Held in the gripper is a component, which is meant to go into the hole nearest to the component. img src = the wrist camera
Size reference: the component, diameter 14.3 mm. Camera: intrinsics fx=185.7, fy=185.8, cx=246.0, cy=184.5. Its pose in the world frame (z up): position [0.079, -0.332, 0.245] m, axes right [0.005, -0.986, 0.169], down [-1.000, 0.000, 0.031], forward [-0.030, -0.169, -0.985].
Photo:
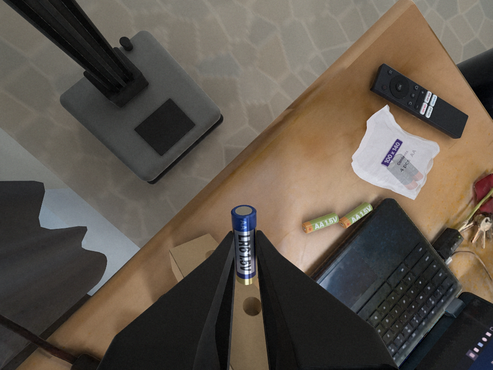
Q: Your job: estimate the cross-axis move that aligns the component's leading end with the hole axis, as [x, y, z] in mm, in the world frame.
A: [2.7, -6.9, -5.9]

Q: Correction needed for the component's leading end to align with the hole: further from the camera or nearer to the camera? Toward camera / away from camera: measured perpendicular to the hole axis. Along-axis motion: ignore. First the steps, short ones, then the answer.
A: Leading end at [246, 276], hole at [252, 305]
Gap along the axis ≈ 41.1 mm
Pushed straight in, it lands at [244, 315]
Its miss has a component of 10.4 px nearer to the camera
Scale that way ≈ 1.33 px/mm
Offset = 10.4 / 1.33 = 7.8 mm
Final answer: further

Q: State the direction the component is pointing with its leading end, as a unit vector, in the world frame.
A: [-0.93, -0.10, -0.34]

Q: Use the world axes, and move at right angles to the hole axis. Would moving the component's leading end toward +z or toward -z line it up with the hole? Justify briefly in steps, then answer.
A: Move to the right ≈ 5.3 mm, along [-0.05, -0.97, 0.22]
Move further from the camera ≈ 7.8 mm, along [0.38, -0.22, -0.90]
z: 5.3 × 0.22 + 7.8 × -0.9 = -5.9 mm
Final answer: -z

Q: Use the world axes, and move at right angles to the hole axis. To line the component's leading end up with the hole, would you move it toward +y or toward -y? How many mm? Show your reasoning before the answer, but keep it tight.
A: Move to the right ≈ 5.3 mm, along [-0.05, -0.97, 0.22]
Move further from the camera ≈ 7.8 mm, along [0.38, -0.22, -0.90]
y: 5.3 × -0.97 + 7.8 × -0.22 = -6.9 mm
Final answer: -y, 6.9 mm

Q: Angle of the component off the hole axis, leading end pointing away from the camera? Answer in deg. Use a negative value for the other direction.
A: -1

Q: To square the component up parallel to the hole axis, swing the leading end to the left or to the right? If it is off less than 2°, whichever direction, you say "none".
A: left

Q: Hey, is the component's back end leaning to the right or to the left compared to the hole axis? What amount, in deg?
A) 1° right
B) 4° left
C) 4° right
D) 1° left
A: B

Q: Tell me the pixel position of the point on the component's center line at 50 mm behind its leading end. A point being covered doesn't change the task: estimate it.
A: [243, 211]

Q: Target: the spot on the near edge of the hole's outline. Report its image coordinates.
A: [251, 315]

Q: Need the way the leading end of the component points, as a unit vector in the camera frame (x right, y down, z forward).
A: [0.03, 0.92, 0.38]

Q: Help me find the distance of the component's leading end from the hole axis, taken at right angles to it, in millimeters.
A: 9.4 mm
